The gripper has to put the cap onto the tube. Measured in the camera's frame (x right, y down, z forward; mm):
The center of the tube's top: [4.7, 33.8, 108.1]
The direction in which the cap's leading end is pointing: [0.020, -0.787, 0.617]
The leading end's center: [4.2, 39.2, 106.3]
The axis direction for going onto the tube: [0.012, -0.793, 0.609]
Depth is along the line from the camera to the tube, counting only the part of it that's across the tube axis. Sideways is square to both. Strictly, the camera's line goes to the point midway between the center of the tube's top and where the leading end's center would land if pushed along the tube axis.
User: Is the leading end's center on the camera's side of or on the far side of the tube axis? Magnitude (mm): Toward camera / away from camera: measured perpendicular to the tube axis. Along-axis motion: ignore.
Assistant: 2 mm to the far side
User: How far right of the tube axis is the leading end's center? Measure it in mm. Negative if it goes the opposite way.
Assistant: -1
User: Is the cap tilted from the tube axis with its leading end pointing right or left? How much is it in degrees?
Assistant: 0 degrees
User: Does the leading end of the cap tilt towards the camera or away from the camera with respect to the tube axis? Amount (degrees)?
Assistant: 1 degree away
